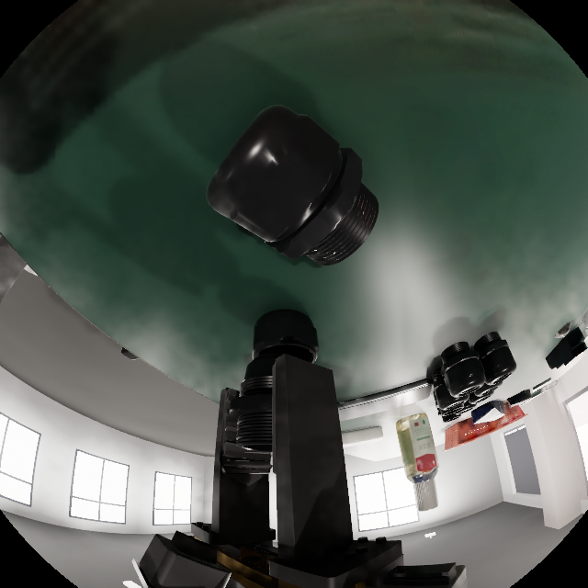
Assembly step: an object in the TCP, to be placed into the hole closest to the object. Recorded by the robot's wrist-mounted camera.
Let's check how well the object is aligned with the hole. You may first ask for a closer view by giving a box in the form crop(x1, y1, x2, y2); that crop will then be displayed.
crop(150, 260, 390, 500)
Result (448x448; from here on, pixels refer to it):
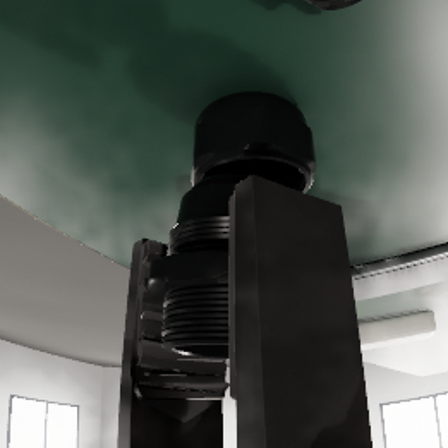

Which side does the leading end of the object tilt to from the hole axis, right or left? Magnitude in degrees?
1 degree right

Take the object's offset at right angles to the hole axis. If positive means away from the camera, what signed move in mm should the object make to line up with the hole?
+13.1 mm

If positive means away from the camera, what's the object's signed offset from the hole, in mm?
-13.1 mm
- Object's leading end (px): (230, 191)
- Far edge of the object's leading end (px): (231, 207)
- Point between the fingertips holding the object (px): (227, 232)
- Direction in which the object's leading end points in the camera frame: [-0.03, -0.74, 0.67]
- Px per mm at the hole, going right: 3.2
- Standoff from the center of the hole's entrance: 8.3 mm
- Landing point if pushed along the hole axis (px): (230, 165)
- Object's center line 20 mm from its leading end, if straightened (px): (230, 257)
